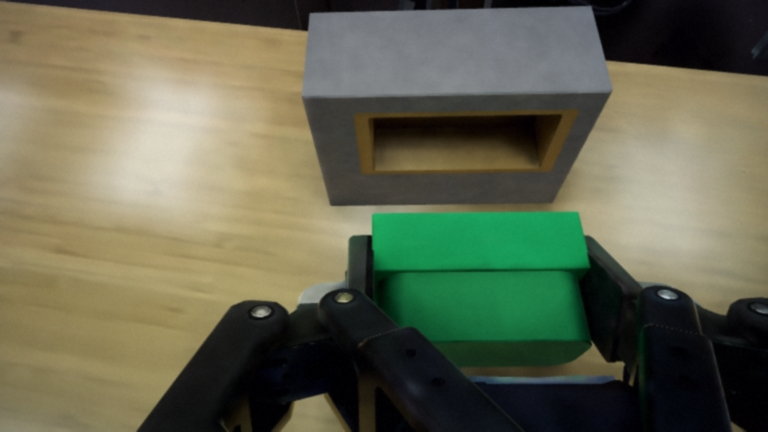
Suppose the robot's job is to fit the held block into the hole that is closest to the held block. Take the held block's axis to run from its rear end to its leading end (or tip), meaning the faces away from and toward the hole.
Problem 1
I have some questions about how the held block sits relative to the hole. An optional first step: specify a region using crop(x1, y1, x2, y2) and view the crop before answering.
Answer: crop(260, 2, 690, 432)
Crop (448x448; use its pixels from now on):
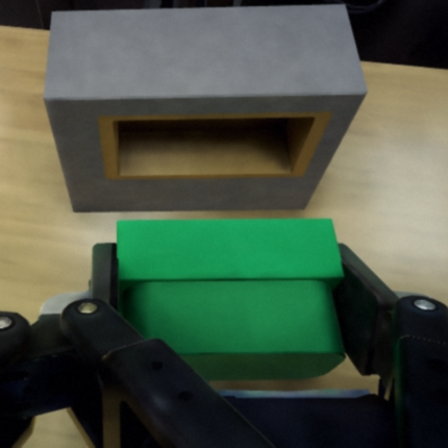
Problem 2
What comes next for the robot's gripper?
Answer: Swing the held block's rear end 2.4° to the far side, pivoting on its leading end. Turn it 2.6° counterclockwise, as seen from its rear end. Then guide it straight in.
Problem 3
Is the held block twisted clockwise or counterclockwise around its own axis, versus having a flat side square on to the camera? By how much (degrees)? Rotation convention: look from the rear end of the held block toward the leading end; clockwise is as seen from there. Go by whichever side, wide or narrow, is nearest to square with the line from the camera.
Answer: 11.7° clockwise
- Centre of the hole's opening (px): (208, 148)
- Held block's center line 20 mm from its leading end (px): (223, 303)
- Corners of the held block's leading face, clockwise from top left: (116, 219), (332, 217), (301, 264), (117, 266)
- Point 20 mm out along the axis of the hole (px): (212, 198)
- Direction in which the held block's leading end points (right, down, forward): [-0.02, -0.86, 0.50]
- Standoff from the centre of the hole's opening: 36.4 mm
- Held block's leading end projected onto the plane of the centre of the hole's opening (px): (209, 148)
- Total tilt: 2.9°
